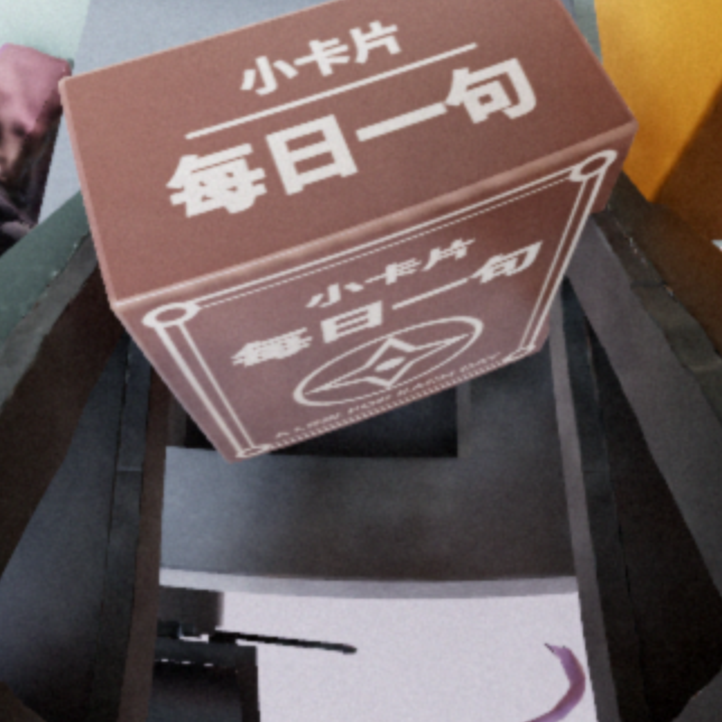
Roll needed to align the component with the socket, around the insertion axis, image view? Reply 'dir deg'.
cw 22.4
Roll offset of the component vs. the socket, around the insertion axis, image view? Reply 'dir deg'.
ccw 22.4
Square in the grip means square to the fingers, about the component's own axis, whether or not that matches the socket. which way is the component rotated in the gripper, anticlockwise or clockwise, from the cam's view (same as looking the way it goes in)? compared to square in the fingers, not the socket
anticlockwise
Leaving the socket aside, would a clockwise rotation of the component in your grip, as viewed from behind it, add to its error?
No
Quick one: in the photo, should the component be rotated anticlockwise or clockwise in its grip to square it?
It should be rotated clockwise in its grip.
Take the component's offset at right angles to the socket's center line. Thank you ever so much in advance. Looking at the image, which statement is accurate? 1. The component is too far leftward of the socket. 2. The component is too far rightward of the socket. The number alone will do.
2
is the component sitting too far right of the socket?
yes
